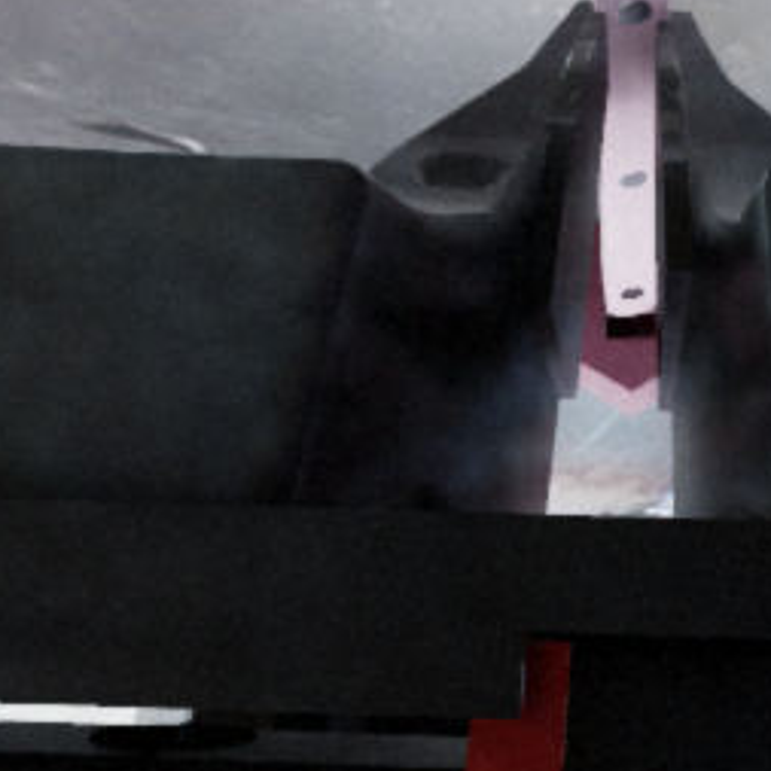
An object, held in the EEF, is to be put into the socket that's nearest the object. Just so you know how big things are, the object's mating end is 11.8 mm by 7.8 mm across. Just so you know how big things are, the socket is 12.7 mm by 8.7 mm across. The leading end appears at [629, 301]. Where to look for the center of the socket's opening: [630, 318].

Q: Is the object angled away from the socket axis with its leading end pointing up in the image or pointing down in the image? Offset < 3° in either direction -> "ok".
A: Down

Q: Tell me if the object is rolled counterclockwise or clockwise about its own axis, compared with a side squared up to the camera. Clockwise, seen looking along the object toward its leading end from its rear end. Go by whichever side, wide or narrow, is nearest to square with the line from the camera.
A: Counterclockwise

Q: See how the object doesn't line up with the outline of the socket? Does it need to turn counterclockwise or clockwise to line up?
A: clockwise

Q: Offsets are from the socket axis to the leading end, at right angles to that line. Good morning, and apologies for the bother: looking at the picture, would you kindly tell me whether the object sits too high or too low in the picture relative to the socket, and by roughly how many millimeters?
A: Too high, by 4 mm

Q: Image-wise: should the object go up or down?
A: Down
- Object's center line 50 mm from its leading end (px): [630, 183]
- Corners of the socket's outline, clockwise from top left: [603, 300], [656, 298], [657, 336], [603, 338]

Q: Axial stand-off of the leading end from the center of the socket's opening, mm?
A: Hard to tell from nearly end-on: roughly 0 to 17 mm. A look from the side would help.
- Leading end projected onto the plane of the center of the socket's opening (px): [629, 302]
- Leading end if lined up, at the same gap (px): [630, 317]
